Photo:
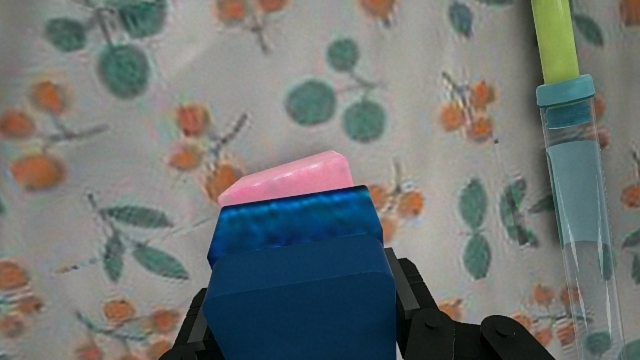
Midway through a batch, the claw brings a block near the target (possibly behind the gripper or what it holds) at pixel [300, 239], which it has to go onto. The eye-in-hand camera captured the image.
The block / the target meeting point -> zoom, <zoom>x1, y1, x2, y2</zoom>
<zoom>120, 10, 470, 360</zoom>
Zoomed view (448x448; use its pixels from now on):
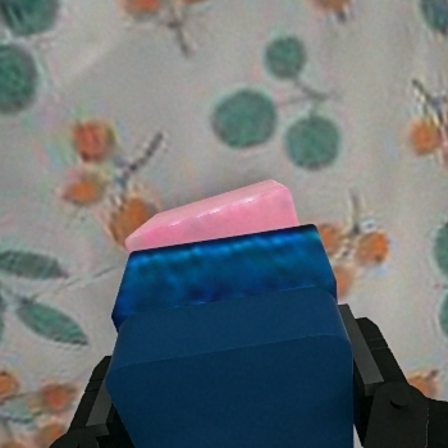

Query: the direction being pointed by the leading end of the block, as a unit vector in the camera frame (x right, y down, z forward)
[-0.08, -0.50, 0.86]

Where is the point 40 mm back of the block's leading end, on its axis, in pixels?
[242, 397]

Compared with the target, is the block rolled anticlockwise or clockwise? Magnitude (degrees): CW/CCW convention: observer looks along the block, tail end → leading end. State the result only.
Clockwise, 7.8°

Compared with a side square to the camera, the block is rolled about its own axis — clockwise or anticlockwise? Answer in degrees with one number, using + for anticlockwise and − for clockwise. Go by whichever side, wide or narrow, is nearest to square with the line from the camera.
6.0

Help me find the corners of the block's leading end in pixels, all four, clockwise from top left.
[129, 249], [316, 220], [324, 348], [172, 372]

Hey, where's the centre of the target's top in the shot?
[231, 293]

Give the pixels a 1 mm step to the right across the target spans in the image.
2.4

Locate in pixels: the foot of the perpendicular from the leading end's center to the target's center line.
[231, 306]

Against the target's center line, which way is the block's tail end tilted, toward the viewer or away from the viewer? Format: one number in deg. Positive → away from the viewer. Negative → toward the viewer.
21.4

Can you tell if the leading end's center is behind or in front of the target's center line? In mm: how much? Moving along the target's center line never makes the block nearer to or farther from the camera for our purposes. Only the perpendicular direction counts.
In front, 1 mm

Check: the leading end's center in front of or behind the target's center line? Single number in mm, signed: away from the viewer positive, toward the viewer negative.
-1

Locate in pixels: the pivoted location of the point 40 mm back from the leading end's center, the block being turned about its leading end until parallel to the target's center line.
[239, 355]

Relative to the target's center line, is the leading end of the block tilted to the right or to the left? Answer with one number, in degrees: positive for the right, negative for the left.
-1.1

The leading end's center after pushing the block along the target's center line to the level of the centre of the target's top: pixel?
[236, 291]

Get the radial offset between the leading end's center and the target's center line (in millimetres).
2 mm
